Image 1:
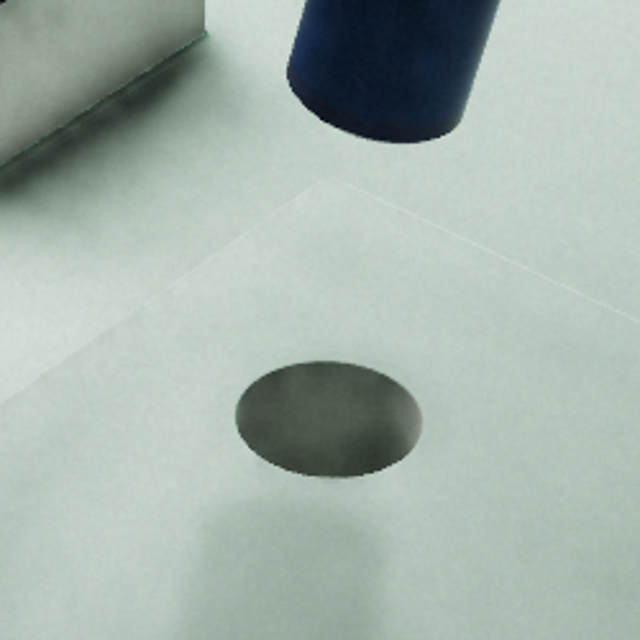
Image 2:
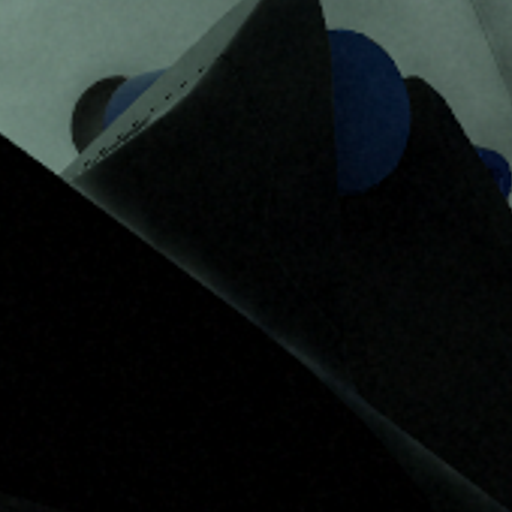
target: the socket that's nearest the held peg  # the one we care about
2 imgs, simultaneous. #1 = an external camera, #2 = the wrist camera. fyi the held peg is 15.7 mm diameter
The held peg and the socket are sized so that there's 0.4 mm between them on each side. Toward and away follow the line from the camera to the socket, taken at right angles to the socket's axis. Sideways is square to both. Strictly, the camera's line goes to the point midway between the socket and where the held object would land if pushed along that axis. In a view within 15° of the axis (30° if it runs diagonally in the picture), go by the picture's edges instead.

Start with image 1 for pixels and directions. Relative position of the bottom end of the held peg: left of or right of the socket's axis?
right
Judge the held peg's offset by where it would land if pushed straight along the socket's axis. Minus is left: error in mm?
2.1 mm
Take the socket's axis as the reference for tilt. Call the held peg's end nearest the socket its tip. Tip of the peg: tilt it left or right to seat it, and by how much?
Right by 11.1°
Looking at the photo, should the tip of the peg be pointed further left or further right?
It should be pointed further right.
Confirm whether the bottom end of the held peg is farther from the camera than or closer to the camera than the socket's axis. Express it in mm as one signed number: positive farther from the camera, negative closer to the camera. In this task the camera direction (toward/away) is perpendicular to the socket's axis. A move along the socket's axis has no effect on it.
5.4
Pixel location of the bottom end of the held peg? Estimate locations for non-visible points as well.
(373,94)
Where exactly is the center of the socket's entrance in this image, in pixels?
(329,417)
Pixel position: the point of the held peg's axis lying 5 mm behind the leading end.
(388,45)
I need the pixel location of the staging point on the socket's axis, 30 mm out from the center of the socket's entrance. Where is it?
(346,142)
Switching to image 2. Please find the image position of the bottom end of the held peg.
(152,126)
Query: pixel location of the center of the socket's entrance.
(117,123)
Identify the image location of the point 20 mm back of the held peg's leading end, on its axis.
(214,121)
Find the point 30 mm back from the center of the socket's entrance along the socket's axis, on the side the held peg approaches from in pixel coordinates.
(173,154)
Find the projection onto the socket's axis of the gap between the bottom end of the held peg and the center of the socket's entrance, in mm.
31.4
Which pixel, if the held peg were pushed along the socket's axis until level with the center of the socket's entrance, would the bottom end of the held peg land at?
(97,99)
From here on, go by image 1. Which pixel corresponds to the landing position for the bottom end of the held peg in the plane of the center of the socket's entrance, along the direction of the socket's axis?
(354,382)
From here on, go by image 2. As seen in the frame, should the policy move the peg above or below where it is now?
Below
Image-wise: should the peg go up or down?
Down
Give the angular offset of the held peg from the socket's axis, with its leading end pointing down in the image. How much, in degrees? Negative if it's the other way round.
11.1
